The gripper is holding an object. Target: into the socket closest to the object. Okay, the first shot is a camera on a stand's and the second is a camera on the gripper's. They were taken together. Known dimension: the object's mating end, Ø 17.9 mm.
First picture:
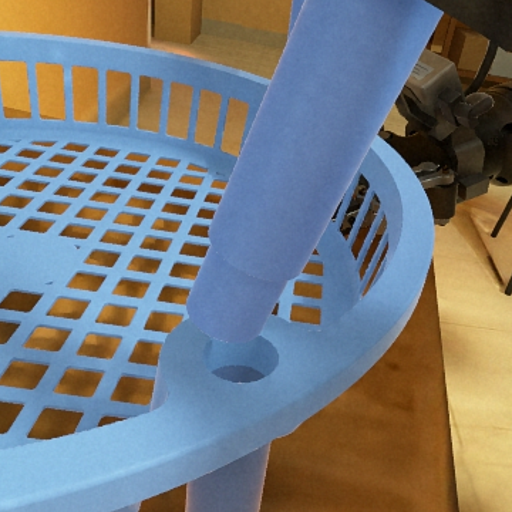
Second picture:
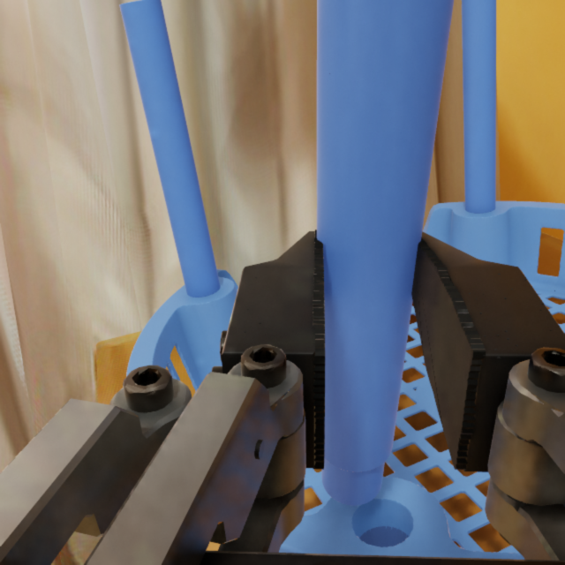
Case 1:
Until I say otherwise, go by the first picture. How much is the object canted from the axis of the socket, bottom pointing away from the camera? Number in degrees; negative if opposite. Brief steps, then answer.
If it were straight, the object would be seen about 52° from end-on
It's seen about 51° from end-on
Its upper end leans 52 - 51 = 1° toward the camera, so its bottom points away from the camera
Final answer: 1
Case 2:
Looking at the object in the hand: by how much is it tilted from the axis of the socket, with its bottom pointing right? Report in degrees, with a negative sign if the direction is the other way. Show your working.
Bottom at (223,316)
50 mm back along its center line: (318,121)
If it were straight, that would be at (244,97)
The difference has a component of 76.2 px right
At about 5.56 px/mm, that's 76.2 / 5.56 = 13.7 mm
Its upper end leans asin(13.7 / 50) = 16° that way, so its bottom points left
Final answer: -16
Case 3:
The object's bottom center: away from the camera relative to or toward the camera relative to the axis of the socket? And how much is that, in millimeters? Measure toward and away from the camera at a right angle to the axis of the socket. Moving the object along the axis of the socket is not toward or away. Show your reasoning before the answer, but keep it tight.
The first picture: bottom at (223,316), socket at (240,355)
The second picture: bottom at (351,479), socket at (382,521)
Let g be the gap along the axis, d the offset away from the first picture's camera, and s the offset to the right in the first picture
s ≈ -4.9 mm
In the first picture it looks 8.2 mm out along the axis: 0.74 g + 0.67 d + 0.01 s = 8.2
In the second picture it looks -7.8 mm across the axis (right is positive): 0.85 d + 0.53 s = -7.8
Solving: g = 16.7 mm, d = -6.1 mm
Final answer: toward, 6.1 mm
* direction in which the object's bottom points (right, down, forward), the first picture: [-0.43, 0.76, 0.48]
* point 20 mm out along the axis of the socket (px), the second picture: (377,471)
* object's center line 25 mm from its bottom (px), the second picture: (355,428)
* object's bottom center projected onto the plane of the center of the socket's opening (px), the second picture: (356,520)
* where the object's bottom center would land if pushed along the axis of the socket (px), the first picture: (218,371)
